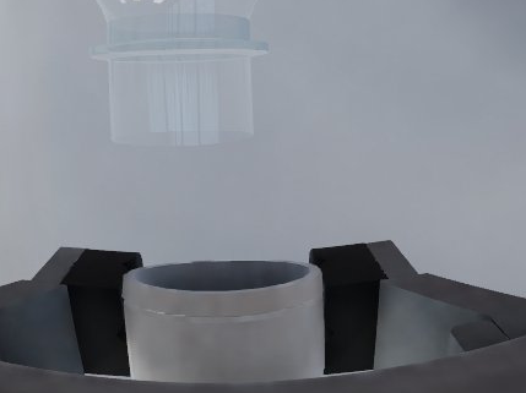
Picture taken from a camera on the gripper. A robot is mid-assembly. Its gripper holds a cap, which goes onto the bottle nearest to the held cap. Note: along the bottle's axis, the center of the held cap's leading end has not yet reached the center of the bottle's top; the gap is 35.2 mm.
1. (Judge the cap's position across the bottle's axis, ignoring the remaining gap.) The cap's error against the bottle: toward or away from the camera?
Toward

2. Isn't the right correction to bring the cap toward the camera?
No

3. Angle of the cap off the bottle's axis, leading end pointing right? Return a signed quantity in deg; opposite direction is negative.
+1.5

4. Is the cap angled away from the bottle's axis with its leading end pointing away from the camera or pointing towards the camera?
away

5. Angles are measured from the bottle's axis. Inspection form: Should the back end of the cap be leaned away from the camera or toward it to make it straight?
The back end should be leaned 12.3° away from the camera.

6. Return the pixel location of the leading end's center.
(222, 273)

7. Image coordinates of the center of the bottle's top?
(179, 58)

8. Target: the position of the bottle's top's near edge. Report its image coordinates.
(175, 52)

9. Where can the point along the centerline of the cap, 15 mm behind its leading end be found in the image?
(226, 359)

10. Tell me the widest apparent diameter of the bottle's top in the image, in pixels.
178 px

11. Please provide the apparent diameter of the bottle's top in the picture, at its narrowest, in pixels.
11 px

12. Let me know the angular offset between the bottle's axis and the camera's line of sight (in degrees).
86.7°

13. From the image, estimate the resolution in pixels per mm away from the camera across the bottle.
0.3

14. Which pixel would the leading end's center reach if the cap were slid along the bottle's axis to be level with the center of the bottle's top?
(210, 51)

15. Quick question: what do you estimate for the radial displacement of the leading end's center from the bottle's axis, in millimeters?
17 mm
